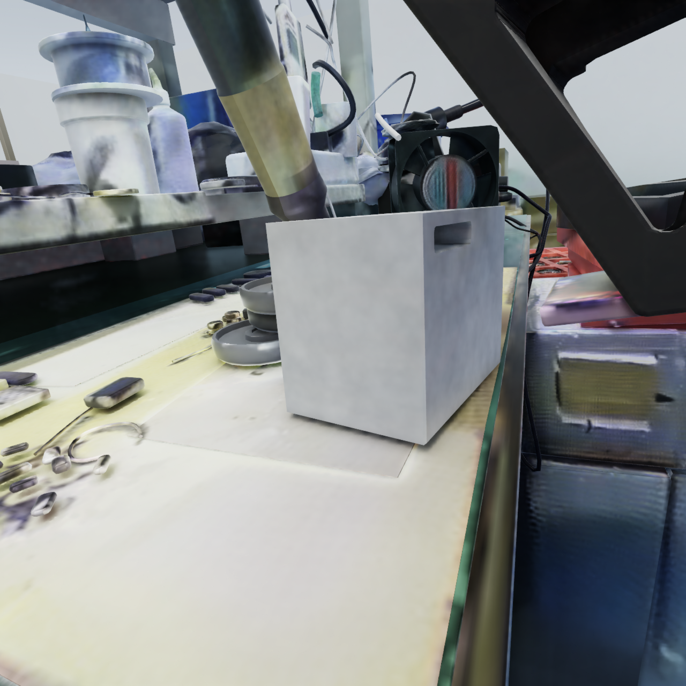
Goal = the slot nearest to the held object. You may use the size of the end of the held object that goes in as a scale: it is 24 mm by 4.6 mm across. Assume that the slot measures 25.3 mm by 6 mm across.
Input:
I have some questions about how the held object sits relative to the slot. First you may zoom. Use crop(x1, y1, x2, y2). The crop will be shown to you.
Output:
crop(356, 110, 686, 440)
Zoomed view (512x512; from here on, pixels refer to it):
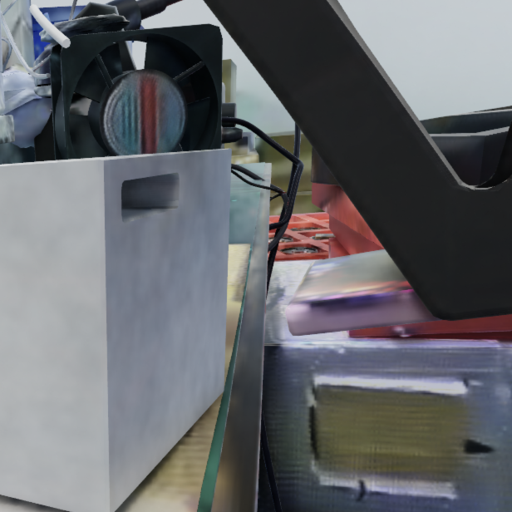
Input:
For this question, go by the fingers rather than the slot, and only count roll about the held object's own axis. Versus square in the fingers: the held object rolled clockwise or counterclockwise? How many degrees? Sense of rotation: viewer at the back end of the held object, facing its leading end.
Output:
11° counterclockwise
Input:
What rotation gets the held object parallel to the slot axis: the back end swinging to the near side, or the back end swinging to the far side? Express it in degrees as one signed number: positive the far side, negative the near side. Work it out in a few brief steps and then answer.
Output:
If it were straight, the held object would be seen about 81° from end-on
It's seen about 79° from end-on
Its back end leans 81 - 79 = 2° to the near side, so its leading end points to the far side
Answer: 2
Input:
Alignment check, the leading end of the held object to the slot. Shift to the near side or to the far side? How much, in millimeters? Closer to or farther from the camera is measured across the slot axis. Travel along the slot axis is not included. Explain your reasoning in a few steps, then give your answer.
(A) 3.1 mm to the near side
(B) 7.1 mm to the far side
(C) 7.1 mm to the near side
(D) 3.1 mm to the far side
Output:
Leading end at [299, 296], slot at [153, 195]
Gap along the axis ≈ 21.3 mm
Pushed straight in, it lands at [163, 290]
Its miss has a component of 15.0 px to the far side
Scale that way ≈ 2.11 px/mm
Offset = 15.0 / 2.11 = 7.1 mm
Answer: C
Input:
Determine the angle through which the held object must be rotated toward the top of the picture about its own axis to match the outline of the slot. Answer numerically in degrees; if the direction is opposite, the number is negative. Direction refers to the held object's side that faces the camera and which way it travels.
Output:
8
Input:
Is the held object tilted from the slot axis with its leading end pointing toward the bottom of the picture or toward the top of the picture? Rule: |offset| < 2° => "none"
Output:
down
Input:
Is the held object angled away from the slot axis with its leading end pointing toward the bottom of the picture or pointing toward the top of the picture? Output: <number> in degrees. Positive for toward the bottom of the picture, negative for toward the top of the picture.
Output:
12
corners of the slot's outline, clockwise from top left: [121, 181], [179, 172], [178, 207], [121, 224]
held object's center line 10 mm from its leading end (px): [374, 286]
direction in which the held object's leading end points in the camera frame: [-0.79, 0.10, 0.60]
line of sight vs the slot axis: 70°
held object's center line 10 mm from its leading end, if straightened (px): [375, 300]
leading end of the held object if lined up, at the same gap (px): [300, 190]
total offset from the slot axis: 16.8 mm
